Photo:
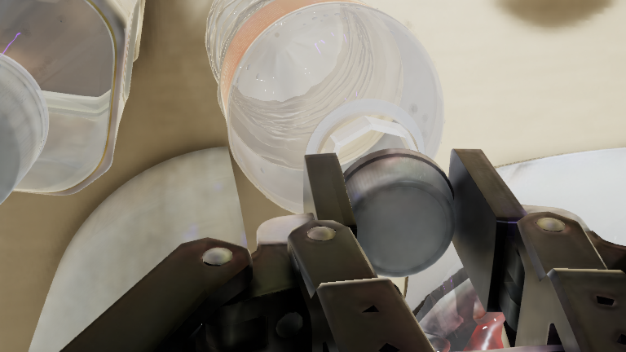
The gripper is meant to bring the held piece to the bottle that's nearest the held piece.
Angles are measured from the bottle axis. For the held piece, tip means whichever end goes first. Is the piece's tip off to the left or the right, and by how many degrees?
The right, 5°
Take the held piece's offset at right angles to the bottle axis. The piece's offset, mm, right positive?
3.2 mm
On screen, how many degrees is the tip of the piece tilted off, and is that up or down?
4°, up
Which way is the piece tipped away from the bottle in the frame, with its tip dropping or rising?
rising
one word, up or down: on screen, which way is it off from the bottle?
down
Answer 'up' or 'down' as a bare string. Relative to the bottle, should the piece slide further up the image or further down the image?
up
